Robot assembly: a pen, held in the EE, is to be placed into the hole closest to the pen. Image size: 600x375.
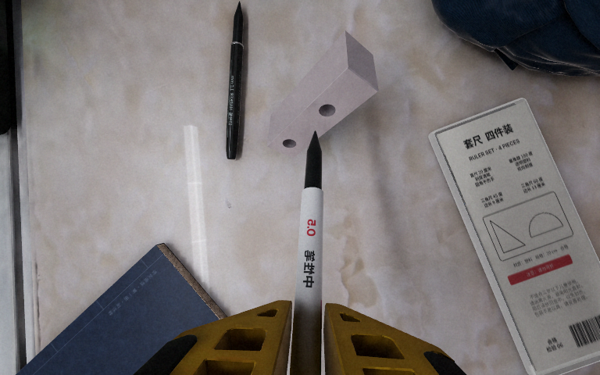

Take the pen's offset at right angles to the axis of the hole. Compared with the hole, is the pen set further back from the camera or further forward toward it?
Further back

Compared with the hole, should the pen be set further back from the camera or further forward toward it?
Further forward

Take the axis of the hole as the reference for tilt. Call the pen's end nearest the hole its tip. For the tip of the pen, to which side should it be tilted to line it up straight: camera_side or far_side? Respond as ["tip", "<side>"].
["tip", "camera_side"]

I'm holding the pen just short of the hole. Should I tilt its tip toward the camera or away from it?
Toward the camera.

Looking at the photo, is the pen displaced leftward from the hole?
Yes

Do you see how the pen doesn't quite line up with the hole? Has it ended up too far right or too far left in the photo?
It's ended up too far left.
